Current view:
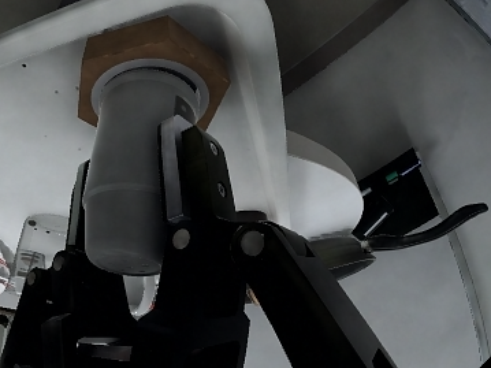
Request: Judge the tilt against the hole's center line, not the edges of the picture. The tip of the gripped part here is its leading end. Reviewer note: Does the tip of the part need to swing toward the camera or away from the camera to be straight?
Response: The tip needs to swing 6° toward the camera.

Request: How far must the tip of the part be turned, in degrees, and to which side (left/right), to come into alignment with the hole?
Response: 5 degrees, left
